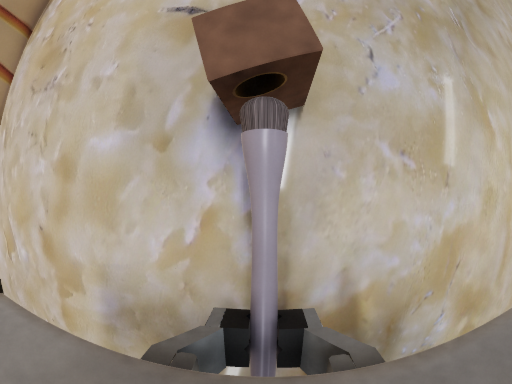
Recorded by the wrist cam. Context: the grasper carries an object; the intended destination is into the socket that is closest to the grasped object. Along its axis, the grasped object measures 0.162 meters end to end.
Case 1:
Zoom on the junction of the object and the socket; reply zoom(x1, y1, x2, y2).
zoom(210, 30, 440, 260)
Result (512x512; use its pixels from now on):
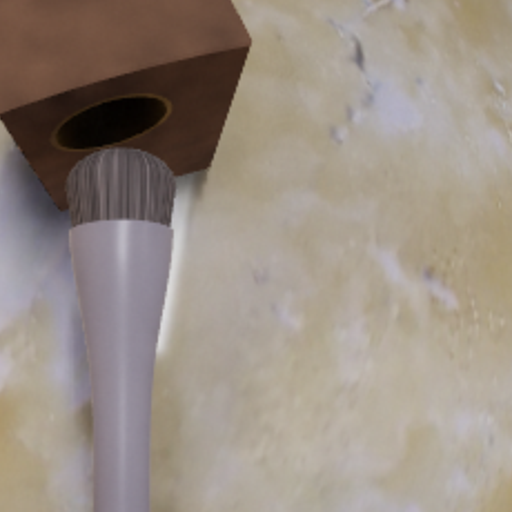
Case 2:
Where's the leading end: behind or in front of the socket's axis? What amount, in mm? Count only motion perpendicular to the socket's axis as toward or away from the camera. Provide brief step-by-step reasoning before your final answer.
Leading end at (120, 152), socket at (111, 124)
Gap along the axis ≈ 6.2 mm
Pushed straight in, it lands at (109, 119)
Its miss has a component of 5.4 px toward the viewer
Scale that way ≈ 2.59 px/mm
Offset = 5.4 / 2.59 = 2.1 mm
Answer: in front, 2.1 mm
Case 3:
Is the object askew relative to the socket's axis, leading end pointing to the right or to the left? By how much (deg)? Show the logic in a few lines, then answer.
Leading end at (120, 152)
50 mm back along its center line: (121, 476)
If it were straight, that would be at (215, 461)
The difference has a component of 93.5 px to the left
At about 6.6 px/mm, that's 93.5 / 6.6 = 14.2 mm
Its rear end leans asin(14.2 / 50) = 16° that way, so its leading end points to the right
Answer: right, 16°
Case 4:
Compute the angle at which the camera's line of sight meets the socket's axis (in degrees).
65°
